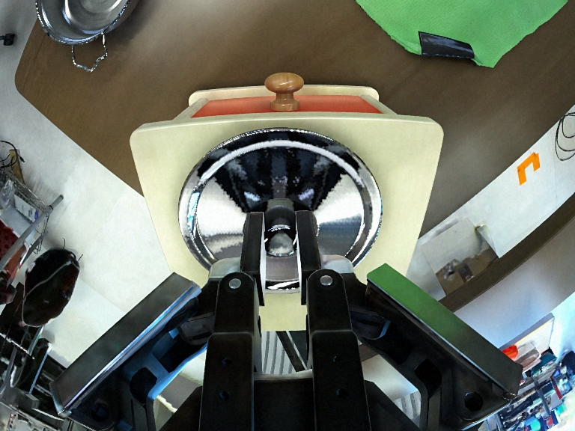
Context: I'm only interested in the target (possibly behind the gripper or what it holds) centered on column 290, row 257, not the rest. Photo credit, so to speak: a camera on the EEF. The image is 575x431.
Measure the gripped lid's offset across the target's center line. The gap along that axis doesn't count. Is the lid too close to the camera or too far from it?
Too close

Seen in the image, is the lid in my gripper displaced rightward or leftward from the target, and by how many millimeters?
Leftward, 7.7 mm

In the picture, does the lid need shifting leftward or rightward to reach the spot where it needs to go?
It needs shifting rightward.
